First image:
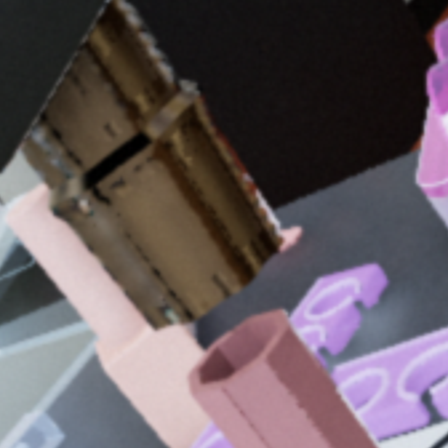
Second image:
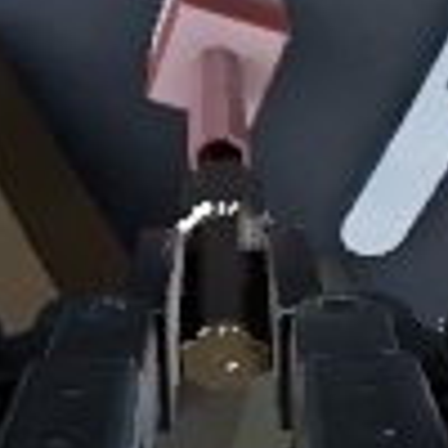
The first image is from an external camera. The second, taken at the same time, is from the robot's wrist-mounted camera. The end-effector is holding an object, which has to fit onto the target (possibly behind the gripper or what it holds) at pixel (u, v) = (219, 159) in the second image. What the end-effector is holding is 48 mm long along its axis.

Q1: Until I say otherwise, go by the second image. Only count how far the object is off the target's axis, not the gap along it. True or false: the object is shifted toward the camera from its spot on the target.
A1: False

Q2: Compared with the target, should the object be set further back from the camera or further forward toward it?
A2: Further forward

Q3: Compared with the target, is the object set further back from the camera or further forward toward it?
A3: Further back
